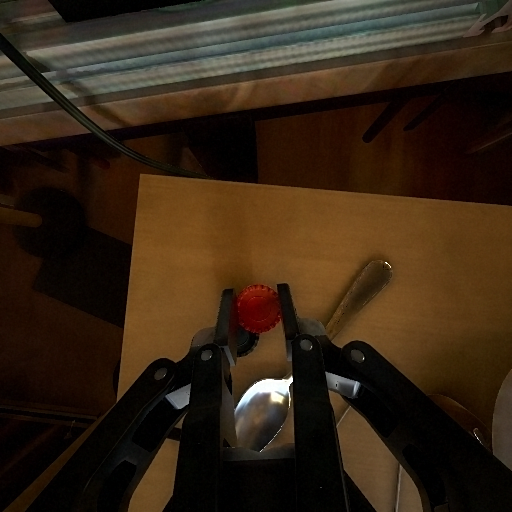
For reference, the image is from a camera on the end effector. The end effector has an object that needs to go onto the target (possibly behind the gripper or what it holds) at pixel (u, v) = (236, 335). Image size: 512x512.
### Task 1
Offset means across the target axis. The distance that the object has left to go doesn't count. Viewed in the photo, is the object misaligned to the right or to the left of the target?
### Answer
Right
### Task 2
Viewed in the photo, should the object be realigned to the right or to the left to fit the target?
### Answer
Left
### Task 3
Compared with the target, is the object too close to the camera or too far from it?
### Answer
Too close
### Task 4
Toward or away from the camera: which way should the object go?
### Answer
Away from the camera
